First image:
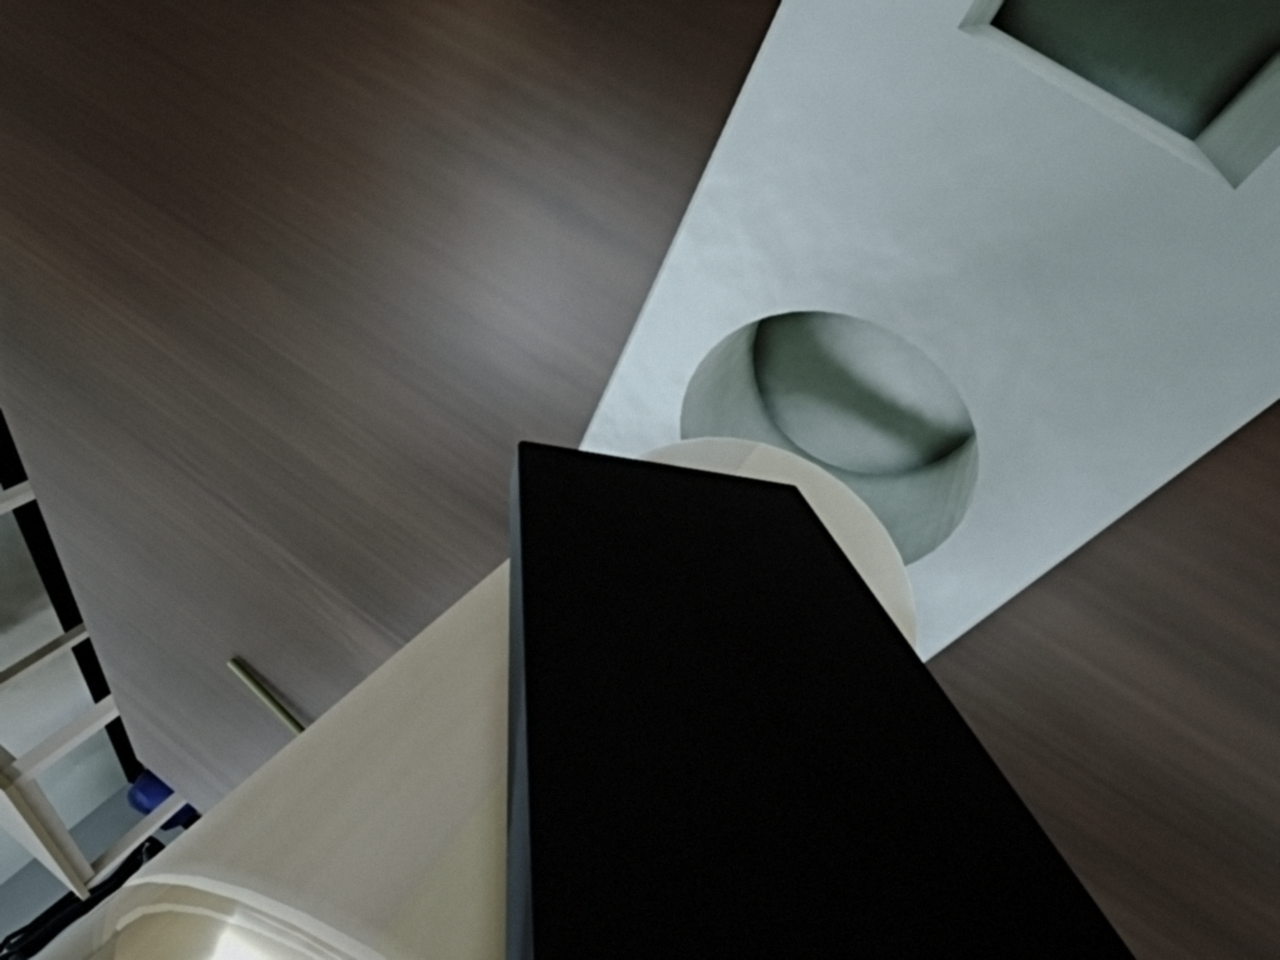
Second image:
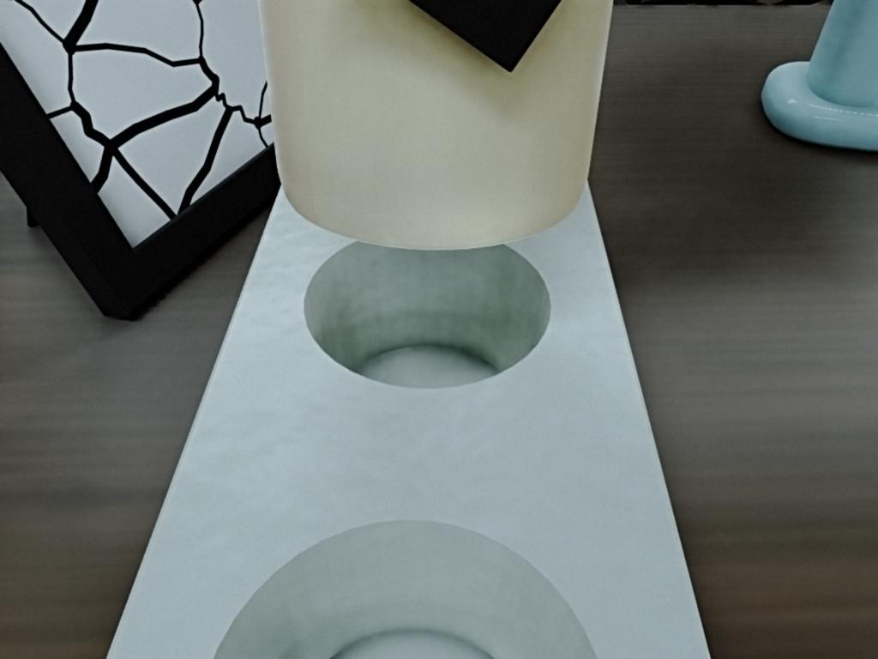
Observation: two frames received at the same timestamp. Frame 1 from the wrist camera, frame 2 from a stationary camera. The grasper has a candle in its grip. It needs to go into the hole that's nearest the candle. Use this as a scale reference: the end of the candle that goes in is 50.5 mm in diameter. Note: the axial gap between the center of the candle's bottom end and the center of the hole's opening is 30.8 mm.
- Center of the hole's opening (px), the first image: [814, 456]
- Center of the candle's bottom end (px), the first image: [734, 593]
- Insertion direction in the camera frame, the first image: [0.47, -0.49, 0.74]
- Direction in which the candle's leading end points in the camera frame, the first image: [0.40, -0.37, 0.84]
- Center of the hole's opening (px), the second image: [427, 296]
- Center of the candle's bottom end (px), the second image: [433, 188]
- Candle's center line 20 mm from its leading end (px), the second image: [434, 64]
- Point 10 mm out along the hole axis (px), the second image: [427, 258]
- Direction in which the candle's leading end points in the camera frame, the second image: [-0.02, 0.84, 0.55]
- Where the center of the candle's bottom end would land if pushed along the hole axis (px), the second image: [431, 321]
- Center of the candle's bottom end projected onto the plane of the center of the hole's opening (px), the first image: [797, 488]
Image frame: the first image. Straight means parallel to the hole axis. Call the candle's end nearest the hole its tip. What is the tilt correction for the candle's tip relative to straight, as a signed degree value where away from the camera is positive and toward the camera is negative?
-10°
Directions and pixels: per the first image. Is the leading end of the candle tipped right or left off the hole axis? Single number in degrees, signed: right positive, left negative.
-1
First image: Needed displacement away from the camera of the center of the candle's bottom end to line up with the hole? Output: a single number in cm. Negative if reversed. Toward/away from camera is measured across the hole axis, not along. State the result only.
-0.77
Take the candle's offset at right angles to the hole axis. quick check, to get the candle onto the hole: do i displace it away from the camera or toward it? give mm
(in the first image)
toward the camera, 7.7 mm
